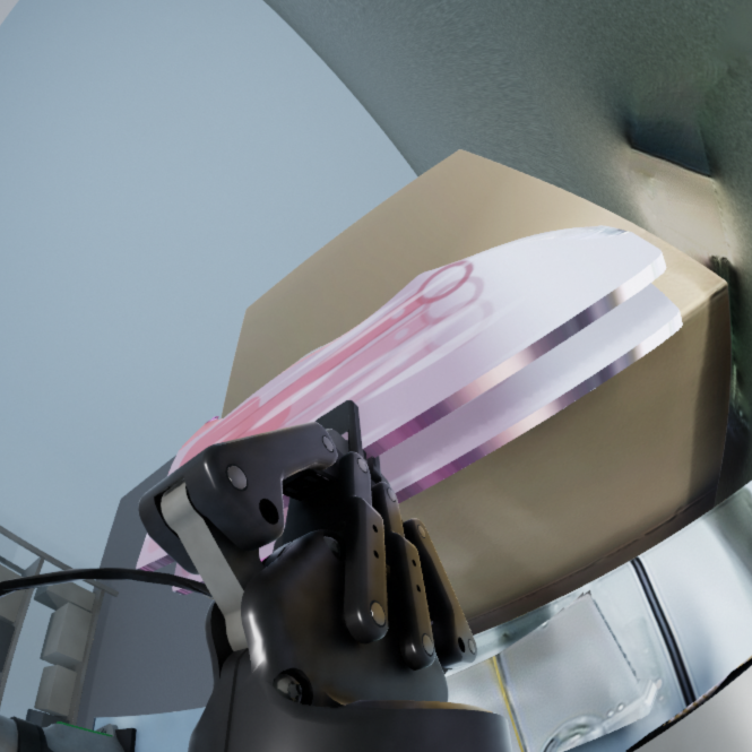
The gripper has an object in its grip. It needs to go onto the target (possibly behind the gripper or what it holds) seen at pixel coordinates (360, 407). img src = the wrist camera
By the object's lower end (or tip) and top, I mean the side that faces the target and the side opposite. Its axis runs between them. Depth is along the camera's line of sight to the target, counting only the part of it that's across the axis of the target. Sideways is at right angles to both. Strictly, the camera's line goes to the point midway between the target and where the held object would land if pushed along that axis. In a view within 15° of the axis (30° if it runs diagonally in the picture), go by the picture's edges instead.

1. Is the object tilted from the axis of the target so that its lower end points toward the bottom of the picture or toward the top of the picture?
Down

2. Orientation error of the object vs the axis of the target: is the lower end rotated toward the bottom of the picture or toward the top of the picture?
Down

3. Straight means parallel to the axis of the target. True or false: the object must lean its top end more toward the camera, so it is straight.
True

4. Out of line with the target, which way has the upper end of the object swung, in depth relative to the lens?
Away from the lens
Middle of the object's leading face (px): [340, 390]
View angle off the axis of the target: 56°
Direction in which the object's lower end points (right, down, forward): [0.64, 0.62, 0.46]
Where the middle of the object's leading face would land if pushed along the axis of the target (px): [359, 409]
